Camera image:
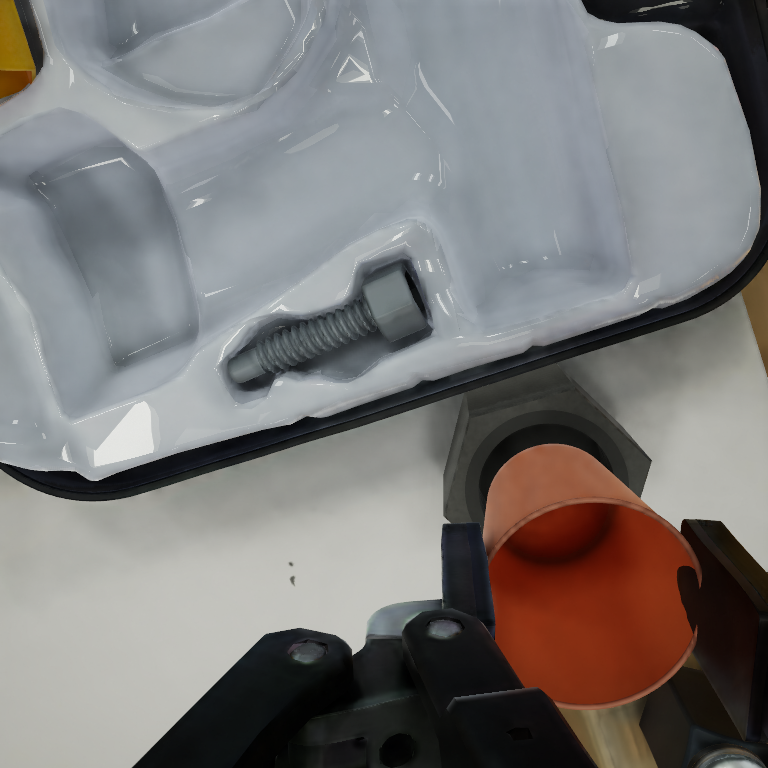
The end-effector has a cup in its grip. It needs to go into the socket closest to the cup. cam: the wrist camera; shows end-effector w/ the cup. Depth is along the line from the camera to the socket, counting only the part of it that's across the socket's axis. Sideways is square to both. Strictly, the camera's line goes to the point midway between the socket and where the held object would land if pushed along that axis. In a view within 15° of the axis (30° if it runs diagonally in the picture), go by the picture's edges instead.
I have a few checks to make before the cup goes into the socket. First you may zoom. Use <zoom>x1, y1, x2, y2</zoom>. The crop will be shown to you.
<zoom>310, 290, 700, 680</zoom>
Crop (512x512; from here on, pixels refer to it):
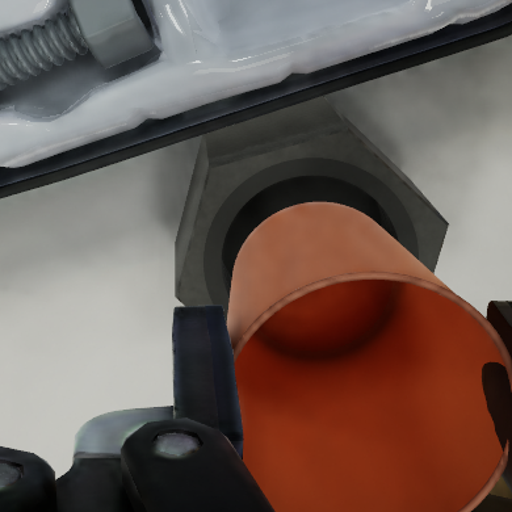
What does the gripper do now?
Swing the cup's tail end 2° toward the viewer, pivoting on its leading end. Shift the cup 0.007 m away from the viewer. Then guide it straight in.
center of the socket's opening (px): (310, 261)
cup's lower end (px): (315, 280)
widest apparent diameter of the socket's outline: 180 px
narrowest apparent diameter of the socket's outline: 169 px
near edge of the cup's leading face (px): (286, 204)
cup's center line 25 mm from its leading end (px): (338, 336)
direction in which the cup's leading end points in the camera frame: [0.04, -0.22, 0.97]
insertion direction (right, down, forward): [0.07, -0.18, 0.98]
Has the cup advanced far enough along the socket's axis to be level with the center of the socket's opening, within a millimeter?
no
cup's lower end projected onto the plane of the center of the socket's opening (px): (297, 232)
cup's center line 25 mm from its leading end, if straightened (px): (334, 330)
